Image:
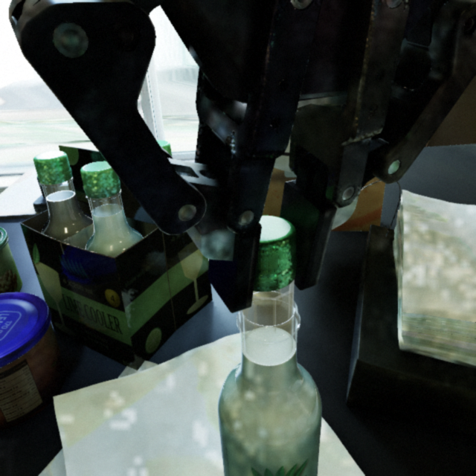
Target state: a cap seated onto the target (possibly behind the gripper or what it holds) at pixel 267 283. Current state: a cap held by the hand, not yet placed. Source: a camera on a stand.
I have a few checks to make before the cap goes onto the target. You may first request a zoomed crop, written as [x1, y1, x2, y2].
[210, 220, 310, 320]
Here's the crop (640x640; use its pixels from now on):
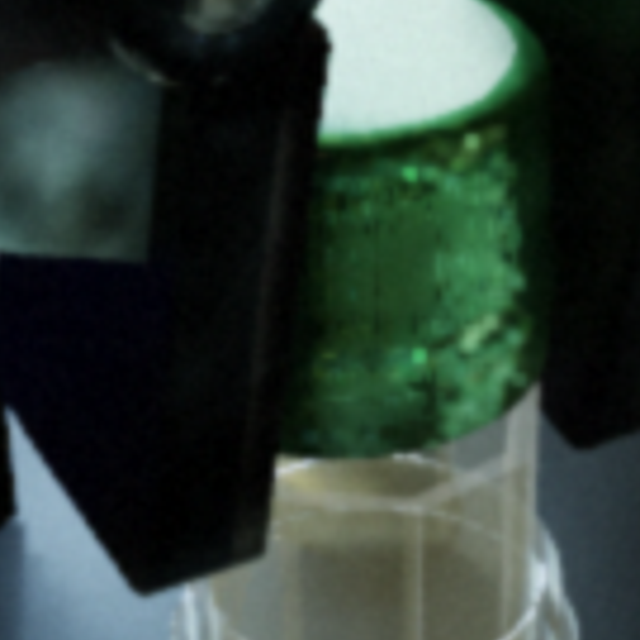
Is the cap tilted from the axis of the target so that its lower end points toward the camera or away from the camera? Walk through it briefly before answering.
Lower end at (340, 343)
10 mm back along its center line: (337, 199)
If it were straight, that would be at (338, 201)
The difference has a component of 2.3 px away from the camera
At about 8.82 px/mm, that's 2.3 / 8.82 = 0.3 mm
Its back end leans asin(0.3 / 10) = 2° that way, so its lower end points toward the camera
Final answer: Toward
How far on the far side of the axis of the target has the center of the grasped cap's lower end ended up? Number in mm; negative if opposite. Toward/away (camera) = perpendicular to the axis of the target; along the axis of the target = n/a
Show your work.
Lower end at (340, 343), target at (368, 408)
Gap along the axis ≈ 2.1 mm
Pushed straight on, it lands at (341, 372)
Its miss has a component of 36.6 px away from the camera
Scale that way ≈ 9.62 px/mm
Offset = 36.6 / 9.62 = 3.8 mm
Final answer: 3.8
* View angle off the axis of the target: 54°
